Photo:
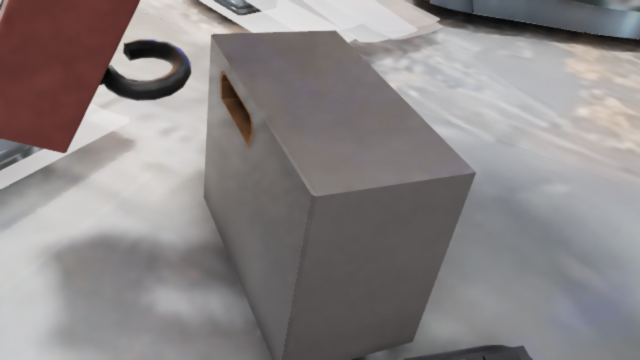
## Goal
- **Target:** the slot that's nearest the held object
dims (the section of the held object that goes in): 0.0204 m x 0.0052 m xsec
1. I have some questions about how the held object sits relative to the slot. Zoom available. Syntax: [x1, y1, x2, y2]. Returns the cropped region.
[70, 0, 300, 230]
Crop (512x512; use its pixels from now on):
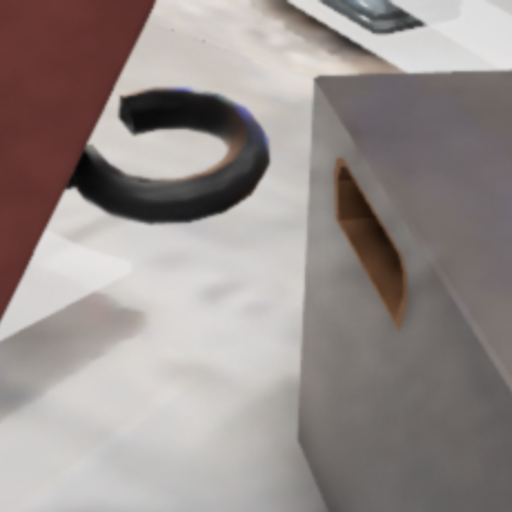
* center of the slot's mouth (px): (368, 238)
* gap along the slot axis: 6.8 mm

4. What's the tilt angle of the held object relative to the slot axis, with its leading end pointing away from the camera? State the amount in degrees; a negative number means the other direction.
-4

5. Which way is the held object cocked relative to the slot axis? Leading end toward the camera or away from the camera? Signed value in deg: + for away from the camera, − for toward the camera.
-4
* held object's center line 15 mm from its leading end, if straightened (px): (117, 145)
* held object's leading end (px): (268, 138)
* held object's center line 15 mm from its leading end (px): (119, 160)
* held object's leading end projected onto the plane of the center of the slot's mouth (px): (333, 135)
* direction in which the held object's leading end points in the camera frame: [0.92, -0.21, 0.33]

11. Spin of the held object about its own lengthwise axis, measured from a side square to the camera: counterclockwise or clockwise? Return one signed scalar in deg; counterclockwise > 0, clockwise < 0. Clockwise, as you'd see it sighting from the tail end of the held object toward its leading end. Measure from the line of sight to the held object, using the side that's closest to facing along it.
-36

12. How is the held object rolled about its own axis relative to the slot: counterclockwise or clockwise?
clockwise

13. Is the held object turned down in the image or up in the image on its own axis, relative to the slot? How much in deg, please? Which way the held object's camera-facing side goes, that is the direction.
down, 8°
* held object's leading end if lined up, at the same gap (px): (301, 244)
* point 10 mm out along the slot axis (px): (269, 246)

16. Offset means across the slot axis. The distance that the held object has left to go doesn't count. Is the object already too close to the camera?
No

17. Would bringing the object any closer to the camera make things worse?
No

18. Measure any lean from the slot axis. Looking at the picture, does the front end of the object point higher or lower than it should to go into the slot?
higher
